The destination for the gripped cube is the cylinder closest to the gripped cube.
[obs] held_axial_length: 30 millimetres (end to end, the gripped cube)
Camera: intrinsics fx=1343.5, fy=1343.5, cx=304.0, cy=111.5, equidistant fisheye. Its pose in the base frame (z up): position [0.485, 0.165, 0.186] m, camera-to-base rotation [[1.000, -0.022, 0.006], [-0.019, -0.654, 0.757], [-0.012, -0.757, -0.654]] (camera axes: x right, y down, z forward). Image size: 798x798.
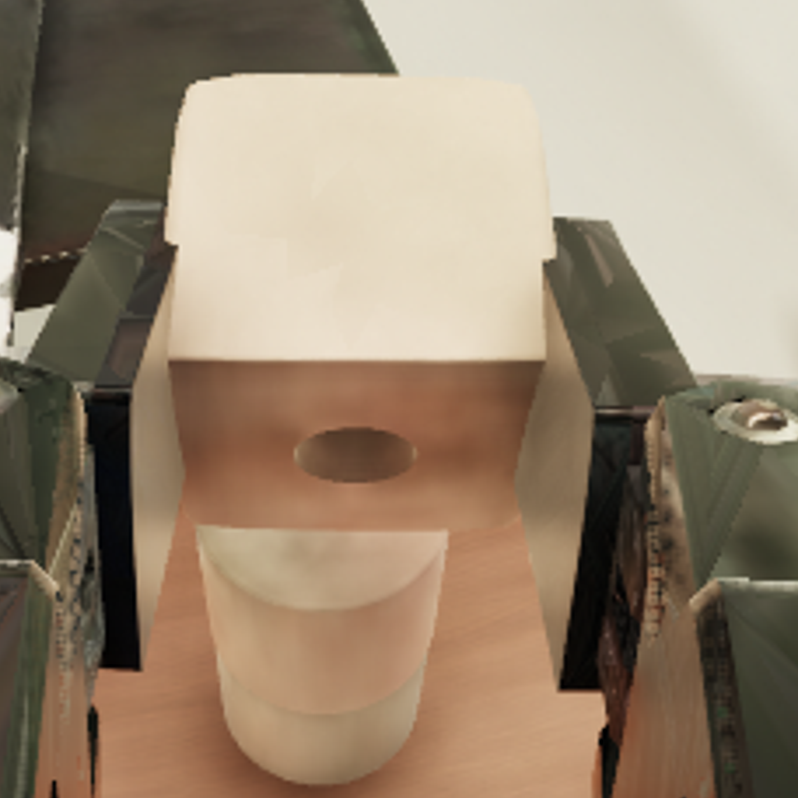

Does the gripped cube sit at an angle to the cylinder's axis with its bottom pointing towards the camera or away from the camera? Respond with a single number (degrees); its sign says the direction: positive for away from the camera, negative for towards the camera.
7

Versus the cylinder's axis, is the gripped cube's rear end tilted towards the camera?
yes

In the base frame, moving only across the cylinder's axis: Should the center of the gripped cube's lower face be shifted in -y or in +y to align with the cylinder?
+y

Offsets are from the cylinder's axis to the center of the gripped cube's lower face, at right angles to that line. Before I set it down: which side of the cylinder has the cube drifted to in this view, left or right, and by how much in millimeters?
Right, 3 millimeters

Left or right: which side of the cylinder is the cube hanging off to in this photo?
right

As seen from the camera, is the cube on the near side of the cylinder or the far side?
near

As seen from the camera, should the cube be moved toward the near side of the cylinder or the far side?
far

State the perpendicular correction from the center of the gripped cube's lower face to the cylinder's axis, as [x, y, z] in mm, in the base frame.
[-2.8, 5.1, 0.0]

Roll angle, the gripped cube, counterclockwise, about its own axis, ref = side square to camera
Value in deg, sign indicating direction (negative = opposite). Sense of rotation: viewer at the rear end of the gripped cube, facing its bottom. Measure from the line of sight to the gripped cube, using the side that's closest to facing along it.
2

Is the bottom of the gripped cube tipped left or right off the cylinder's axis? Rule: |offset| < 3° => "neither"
neither
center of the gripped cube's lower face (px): (352, 399)
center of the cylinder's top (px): (322, 496)
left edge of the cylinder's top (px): (190, 494)
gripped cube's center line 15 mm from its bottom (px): (356, 312)
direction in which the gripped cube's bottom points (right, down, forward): [0.01, 0.67, 0.75]
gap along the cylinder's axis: 2.5 cm
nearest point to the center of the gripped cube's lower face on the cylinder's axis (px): (321, 357)
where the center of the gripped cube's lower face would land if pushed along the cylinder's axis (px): (349, 535)
